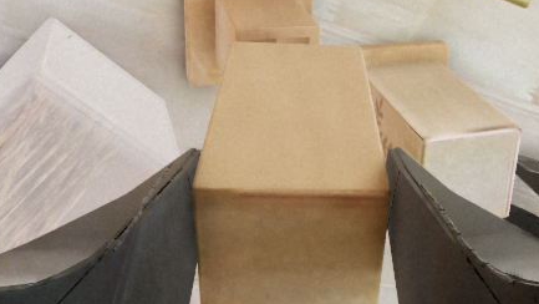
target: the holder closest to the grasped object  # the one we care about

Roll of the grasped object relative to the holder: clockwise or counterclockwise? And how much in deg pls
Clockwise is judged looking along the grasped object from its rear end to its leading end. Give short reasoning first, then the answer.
Across its leading end, its midline runs from (231, 100) to (357, 103)
Matched to the holder, that would run from (231, 99) to (357, 104)
So it's rolled about 1° counterclockwise
Answer: Counterclockwise, 1°
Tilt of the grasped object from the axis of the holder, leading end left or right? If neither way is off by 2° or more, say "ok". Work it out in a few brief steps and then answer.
Leading end at (295, 101)
50 mm back along its center line: (293, 191)
If it were straight, that would be at (342, 178)
The difference has a component of 48.2 px left
At about 3.67 px/mm, that's 48.2 / 3.67 = 13.1 mm
Its rear end leans asin(13.1 / 50) = 15° that way, so its leading end points right
Answer: Right
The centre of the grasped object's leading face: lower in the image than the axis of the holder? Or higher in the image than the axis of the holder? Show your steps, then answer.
Leading end at (295, 101), holder at (278, 67)
Gap along the axis ≈ 25.1 mm
Pushed straight on, it lands at (278, 74)
Its miss has a component of 6.9 px down in the image
Scale that way ≈ 2.51 px/mm
Offset = 6.9 / 2.51 = 2.7 mm
Answer: Lower
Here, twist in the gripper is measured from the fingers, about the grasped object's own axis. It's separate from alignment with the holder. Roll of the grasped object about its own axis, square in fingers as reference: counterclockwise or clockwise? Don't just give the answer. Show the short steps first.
Across its leading end, its midline runs from (231, 100) to (357, 103)
Square in the fingers, that would run from (231, 102) to (358, 101)
So it's rolled about 2° clockwise
Answer: Clockwise
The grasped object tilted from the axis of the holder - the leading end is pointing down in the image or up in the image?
Up
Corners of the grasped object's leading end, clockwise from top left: (229, 40), (362, 44), (353, 156), (232, 154)
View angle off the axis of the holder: 25°
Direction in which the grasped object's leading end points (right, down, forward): [-0.06, -0.47, 0.88]
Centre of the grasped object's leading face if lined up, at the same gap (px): (295, 94)
